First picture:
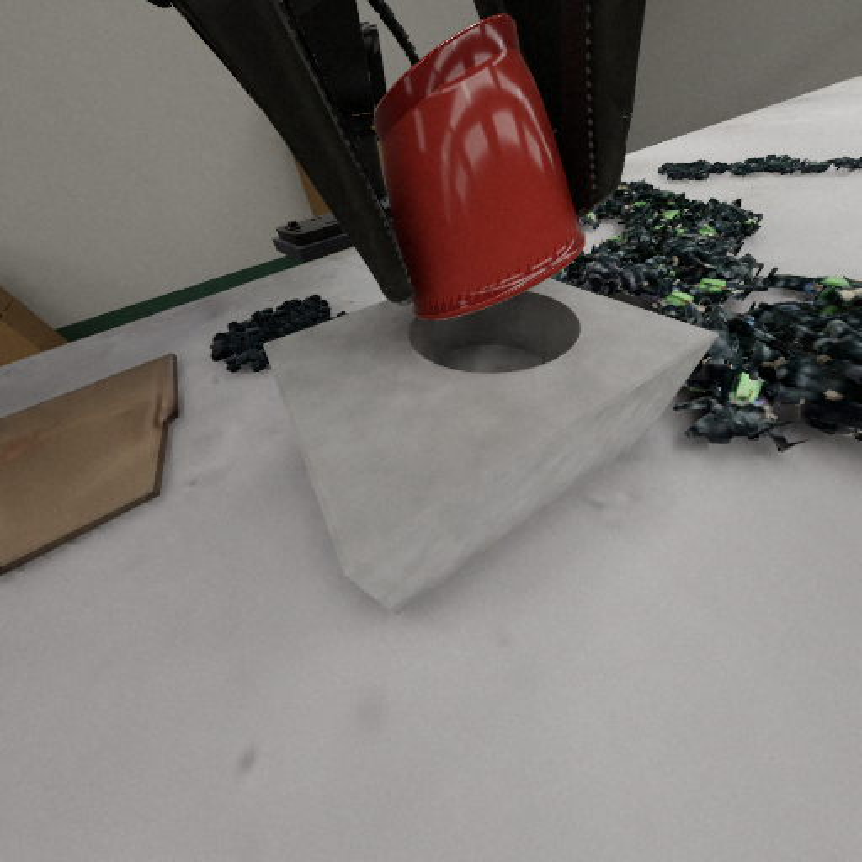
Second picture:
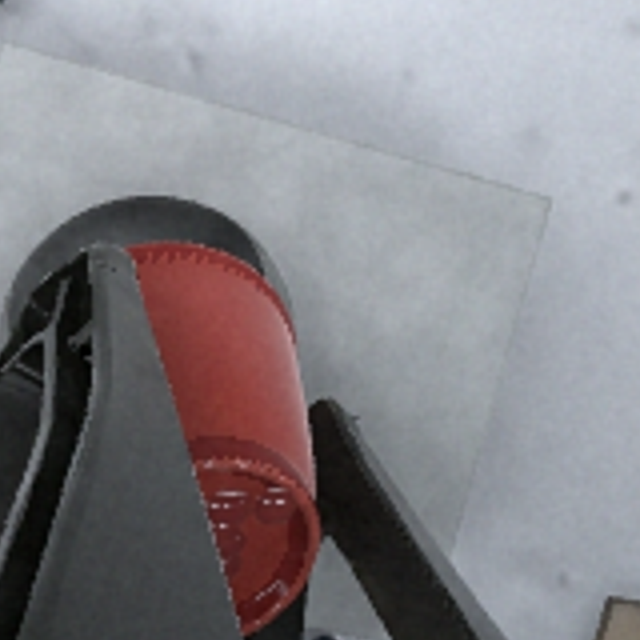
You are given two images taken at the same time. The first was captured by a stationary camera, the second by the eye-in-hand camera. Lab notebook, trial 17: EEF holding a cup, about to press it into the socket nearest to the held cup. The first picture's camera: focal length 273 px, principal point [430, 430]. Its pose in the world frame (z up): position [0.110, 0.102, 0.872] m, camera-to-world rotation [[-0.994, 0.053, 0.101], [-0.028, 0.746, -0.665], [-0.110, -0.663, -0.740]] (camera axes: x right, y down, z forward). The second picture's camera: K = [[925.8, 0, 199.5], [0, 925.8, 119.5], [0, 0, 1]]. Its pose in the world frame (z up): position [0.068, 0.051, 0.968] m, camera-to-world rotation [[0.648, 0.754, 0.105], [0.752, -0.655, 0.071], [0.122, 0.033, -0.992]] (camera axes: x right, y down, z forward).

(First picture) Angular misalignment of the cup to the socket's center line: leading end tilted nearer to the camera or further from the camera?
Nearer

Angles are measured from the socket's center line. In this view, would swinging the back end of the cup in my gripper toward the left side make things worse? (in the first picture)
Yes

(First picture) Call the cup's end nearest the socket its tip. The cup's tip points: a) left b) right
b
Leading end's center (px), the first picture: [490, 278]
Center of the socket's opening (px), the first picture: [489, 323]
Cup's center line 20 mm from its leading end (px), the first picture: [461, 168]
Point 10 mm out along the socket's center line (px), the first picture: [491, 281]
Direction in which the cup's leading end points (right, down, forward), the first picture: [0.40, 0.71, 0.58]
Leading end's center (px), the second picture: [152, 372]
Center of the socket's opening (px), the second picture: [149, 344]
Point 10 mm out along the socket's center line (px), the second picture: [154, 365]
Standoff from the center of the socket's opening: 10.5 mm
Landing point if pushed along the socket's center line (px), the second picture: [147, 350]
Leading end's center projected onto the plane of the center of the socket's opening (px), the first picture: [488, 321]
